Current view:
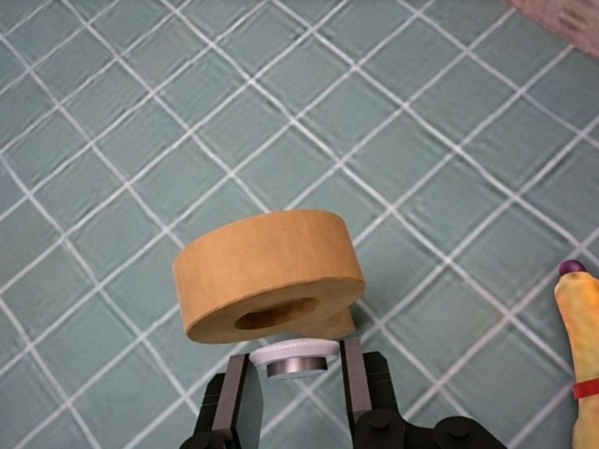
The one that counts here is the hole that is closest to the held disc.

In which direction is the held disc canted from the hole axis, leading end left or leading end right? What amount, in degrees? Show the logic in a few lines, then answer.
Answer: Leading end at [293, 341]
10 mm back along its center line: [297, 372]
If it were straight, that would be at [302, 371]
The difference has a component of 4.8 px left
At about 3.17 px/mm, that's 4.8 / 3.17 = 1.5 mm
Its back end leans asin(1.5 / 10) = 9° that way, so its leading end points right
Answer: 9° right
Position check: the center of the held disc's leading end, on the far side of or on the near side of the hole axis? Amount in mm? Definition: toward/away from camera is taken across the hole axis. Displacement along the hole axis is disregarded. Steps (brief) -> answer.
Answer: Leading end at [293, 341], hole at [278, 314]
Gap along the axis ≈ 12.5 mm
Pushed straight in, it lands at [284, 304]
Its miss has a component of 7.8 px to the near side
Scale that way ≈ 0.72 px/mm
Offset = 7.8 / 0.72 = 10.8 mm
Answer: 10.8 mm to the near side
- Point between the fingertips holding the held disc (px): [300, 381]
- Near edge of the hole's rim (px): [274, 303]
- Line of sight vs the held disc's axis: 80°
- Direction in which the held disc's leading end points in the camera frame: [-0.12, -0.92, 0.36]
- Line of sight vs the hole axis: 76°
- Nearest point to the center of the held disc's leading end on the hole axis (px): [287, 349]
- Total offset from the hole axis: 11.2 mm
